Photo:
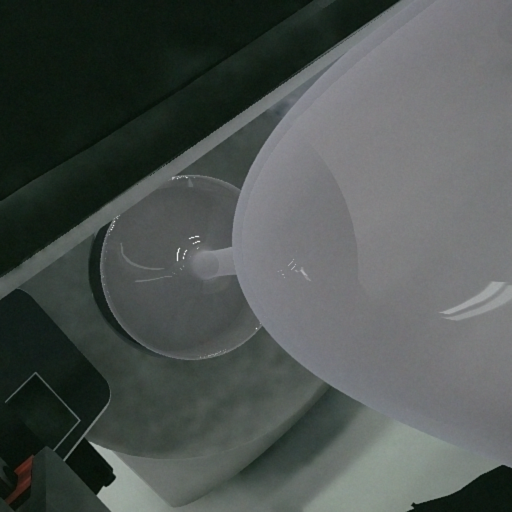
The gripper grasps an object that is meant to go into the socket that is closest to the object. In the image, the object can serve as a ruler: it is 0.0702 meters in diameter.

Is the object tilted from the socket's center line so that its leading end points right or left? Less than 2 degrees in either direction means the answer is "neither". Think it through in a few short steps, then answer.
Leading end at (194, 266)
50 mm back along its center line: (230, 261)
If it were straight, that would be at (219, 263)
The difference has a component of 11.5 px right
At about 3.21 px/mm, that's 11.5 / 3.21 = 3.6 mm
Its back end leans asin(3.6 / 50) = 4° that way, so its leading end points left
Answer: left
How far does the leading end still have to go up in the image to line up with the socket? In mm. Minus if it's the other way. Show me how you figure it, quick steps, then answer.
Leading end at (194, 266), socket at (183, 267)
Gap along the axis ≈ 3.4 mm
Pushed straight in, it lands at (192, 267)
Its miss has a component of 0.4 px up in the image
Scale that way ≈ 2.58 px/mm
Offset = 0.4 / 2.58 = 0.2 mm
Answer: -0.2
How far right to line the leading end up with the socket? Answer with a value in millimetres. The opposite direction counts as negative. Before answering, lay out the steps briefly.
Leading end at (194, 266), socket at (183, 267)
Gap along the axis ≈ 3.4 mm
Pushed straight in, it lands at (192, 267)
Its miss has a component of 9.0 px right
Scale that way ≈ 2.56 px/mm
Offset = 9.0 / 2.56 = 3.5 mm
Answer: -3.5
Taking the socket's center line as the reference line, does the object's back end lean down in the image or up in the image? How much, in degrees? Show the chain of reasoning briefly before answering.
Leading end at (194, 266)
50 mm back along its center line: (230, 261)
If it were straight, that would be at (219, 263)
The difference has a component of 2.5 px up in the image
At about 3.27 px/mm, that's 2.5 / 3.27 = 0.8 mm
Its back end leans asin(0.8 / 50) = 1° that way, so its leading end points down in the image
Answer: 1 degree up
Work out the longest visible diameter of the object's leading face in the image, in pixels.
182
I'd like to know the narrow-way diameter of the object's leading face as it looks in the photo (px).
178
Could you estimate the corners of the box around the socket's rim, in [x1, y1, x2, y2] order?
[88, 175, 272, 359]
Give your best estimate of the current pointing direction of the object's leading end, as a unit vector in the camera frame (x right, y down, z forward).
[-0.32, 0.05, 0.95]
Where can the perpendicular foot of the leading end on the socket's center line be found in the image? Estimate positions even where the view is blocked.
(184, 267)
